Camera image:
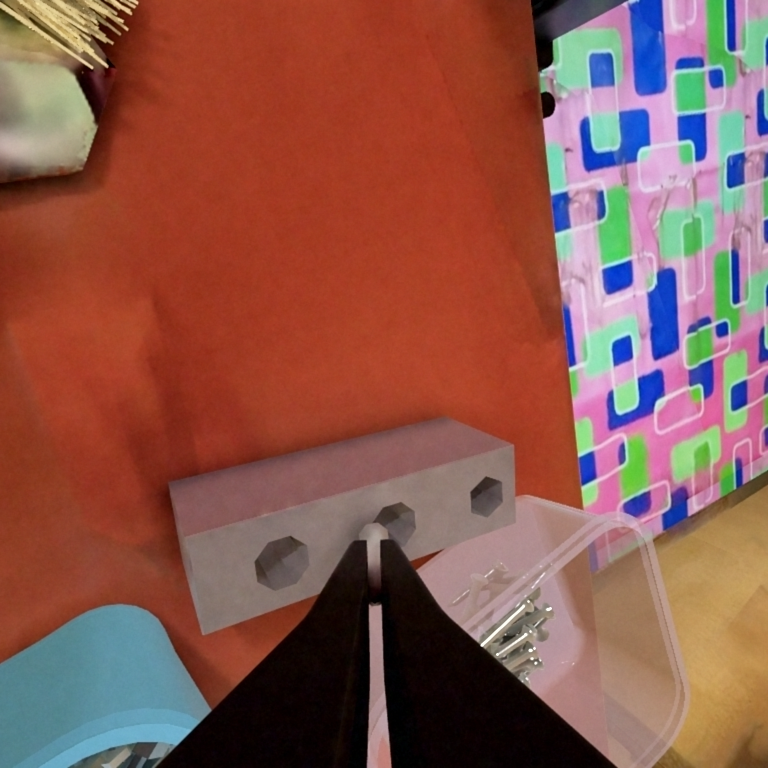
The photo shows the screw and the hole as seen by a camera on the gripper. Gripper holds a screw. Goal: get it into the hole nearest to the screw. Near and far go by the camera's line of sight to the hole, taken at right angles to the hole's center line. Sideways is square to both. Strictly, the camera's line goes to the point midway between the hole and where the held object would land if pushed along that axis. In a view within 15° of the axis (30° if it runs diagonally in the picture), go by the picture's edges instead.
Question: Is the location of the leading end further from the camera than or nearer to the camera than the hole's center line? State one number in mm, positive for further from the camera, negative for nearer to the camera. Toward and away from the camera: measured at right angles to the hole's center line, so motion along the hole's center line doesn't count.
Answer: -5
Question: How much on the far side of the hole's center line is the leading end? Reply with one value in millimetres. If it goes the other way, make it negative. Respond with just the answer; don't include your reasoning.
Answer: -5
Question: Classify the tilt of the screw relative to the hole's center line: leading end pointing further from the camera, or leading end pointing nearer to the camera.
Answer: Further
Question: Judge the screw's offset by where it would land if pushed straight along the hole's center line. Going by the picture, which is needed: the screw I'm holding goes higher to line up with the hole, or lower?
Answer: higher
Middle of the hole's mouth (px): (393, 527)
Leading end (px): (374, 536)
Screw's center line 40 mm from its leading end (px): (374, 593)
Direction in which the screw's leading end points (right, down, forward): [-0.02, 0.02, 1.00]
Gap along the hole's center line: 3 mm
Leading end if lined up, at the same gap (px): (398, 531)
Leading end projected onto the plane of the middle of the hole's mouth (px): (369, 532)
